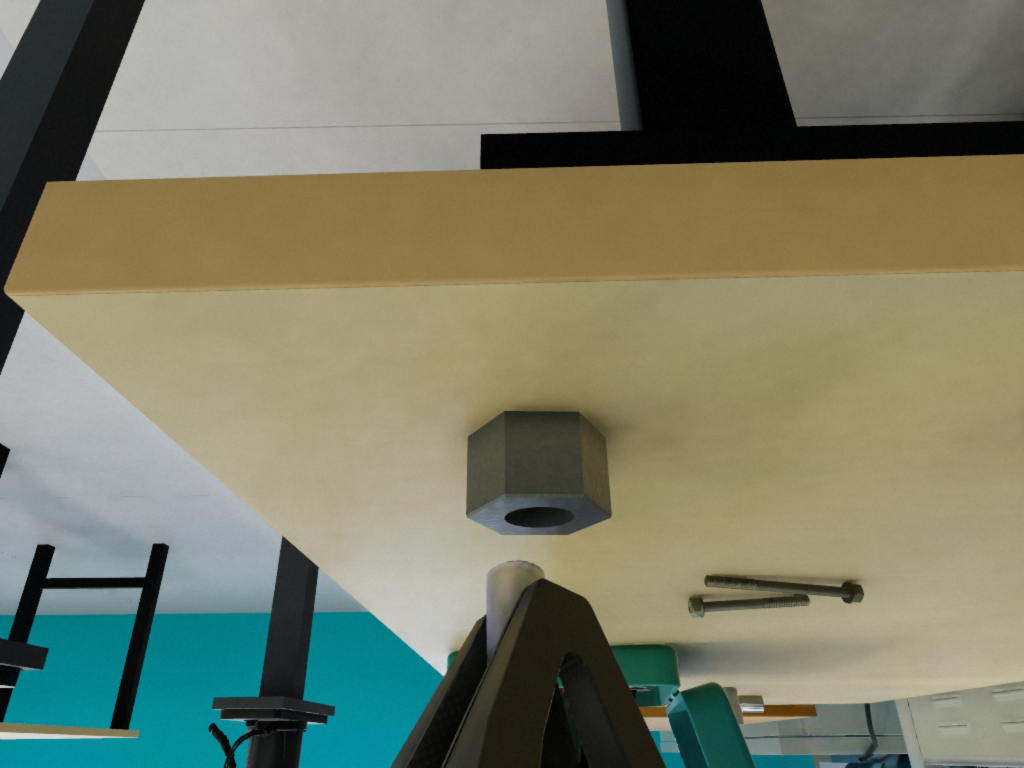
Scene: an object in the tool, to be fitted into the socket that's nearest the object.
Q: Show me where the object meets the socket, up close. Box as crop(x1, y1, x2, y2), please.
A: crop(400, 470, 580, 650)
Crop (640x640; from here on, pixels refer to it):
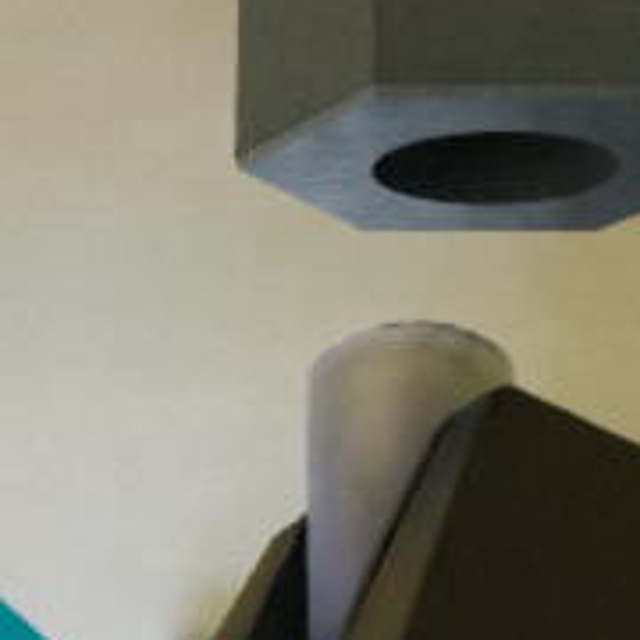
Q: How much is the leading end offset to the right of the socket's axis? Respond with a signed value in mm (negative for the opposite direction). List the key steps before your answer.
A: Leading end at (409, 370), socket at (495, 169)
Gap along the axis ≈ 12.5 mm
Pushed straight in, it lands at (407, 161)
Its miss has a component of 88.1 px left
Scale that way ≈ 16.44 px/mm
Offset = 88.1 / 16.44 = 5.4 mm
Answer: -5.4
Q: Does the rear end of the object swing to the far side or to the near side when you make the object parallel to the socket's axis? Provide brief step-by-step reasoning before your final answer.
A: If it were straight, the object would be seen about 77° from end-on
It's seen about 60° from end-on
Its rear end leans 77 - 60 = 17° to the near side, so its leading end points to the far side
Answer: Far side
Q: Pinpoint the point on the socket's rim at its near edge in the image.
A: (496, 130)
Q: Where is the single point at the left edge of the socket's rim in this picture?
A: (370, 172)
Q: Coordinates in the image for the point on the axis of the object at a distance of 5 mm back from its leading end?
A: (413, 449)
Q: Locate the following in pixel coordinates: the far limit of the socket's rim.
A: (494, 205)
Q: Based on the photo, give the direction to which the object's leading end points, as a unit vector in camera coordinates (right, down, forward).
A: [-0.04, -0.70, 0.71]
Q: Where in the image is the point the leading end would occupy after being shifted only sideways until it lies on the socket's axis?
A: (501, 377)
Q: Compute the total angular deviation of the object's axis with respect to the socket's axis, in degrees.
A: 17 deg
